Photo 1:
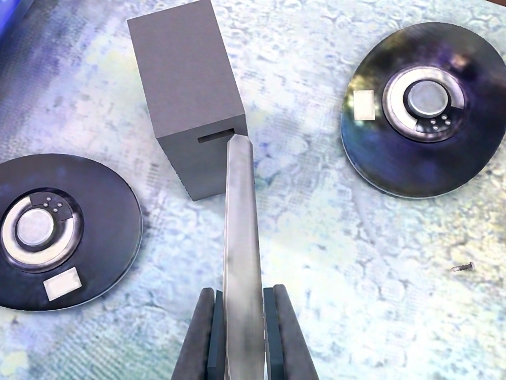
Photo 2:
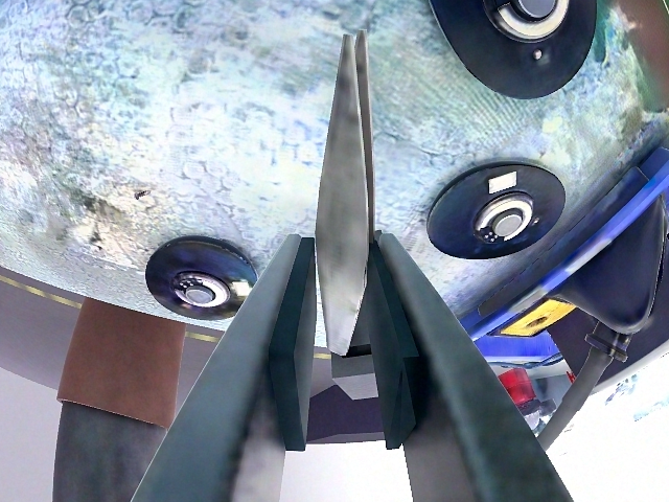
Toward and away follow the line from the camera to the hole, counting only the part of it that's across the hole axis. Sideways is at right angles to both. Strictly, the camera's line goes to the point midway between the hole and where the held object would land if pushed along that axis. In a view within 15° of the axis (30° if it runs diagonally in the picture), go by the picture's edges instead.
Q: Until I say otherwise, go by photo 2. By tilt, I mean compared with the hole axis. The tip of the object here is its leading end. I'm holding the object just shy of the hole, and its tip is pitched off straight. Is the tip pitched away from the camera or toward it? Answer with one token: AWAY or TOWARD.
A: AWAY
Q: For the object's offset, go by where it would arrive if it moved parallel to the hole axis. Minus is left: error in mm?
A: -7 mm
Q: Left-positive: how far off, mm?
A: 7 mm
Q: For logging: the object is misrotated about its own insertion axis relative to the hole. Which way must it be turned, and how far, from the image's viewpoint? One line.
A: counterclockwise 29 degrees
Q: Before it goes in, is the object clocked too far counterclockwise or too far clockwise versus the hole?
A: clockwise
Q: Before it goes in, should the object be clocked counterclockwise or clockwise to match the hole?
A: counterclockwise
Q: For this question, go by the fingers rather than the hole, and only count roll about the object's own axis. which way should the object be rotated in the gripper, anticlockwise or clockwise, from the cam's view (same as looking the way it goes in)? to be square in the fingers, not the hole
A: anticlockwise
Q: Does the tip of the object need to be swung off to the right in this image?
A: Yes.
